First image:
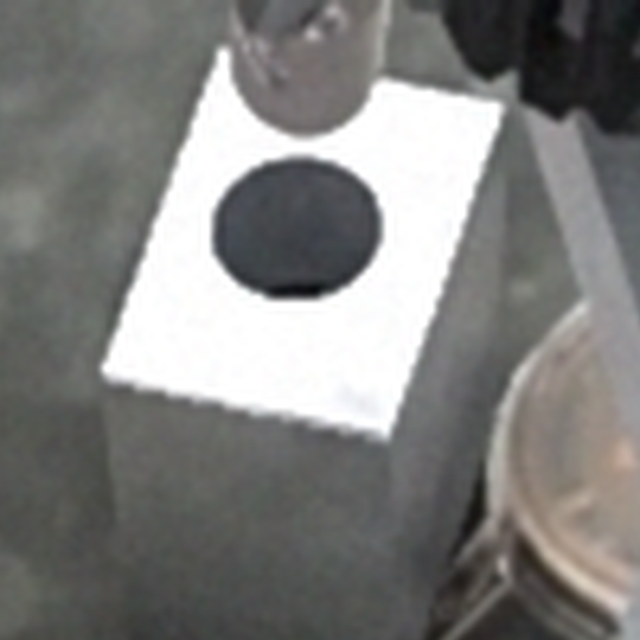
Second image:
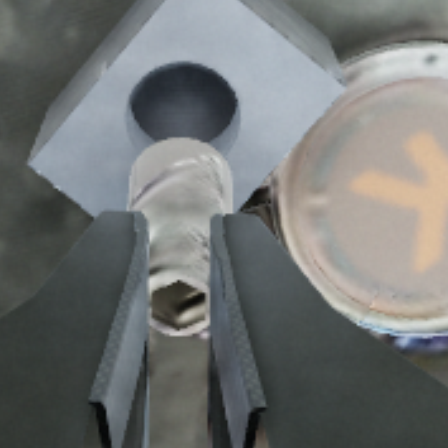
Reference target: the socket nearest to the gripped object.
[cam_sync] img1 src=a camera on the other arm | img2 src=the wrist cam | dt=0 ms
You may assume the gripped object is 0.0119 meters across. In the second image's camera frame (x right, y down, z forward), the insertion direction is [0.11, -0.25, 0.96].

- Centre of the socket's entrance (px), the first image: (296, 228)
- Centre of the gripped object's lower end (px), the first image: (303, 65)
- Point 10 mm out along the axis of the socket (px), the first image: (292, 126)
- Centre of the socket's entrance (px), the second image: (182, 118)
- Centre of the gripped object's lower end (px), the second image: (180, 179)
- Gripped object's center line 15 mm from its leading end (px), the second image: (179, 251)
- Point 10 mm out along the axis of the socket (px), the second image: (182, 137)
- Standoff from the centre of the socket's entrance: 18.2 mm
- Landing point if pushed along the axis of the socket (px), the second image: (182, 141)
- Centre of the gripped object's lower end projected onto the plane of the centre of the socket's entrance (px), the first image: (310, 256)
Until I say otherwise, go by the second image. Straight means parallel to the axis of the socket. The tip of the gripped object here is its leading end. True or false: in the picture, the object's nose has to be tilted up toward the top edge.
False
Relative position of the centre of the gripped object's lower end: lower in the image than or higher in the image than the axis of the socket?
Lower
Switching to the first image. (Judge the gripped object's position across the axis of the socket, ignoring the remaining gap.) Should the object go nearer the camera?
No
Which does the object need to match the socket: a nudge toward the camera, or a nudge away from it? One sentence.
It needs a nudge away from the camera.
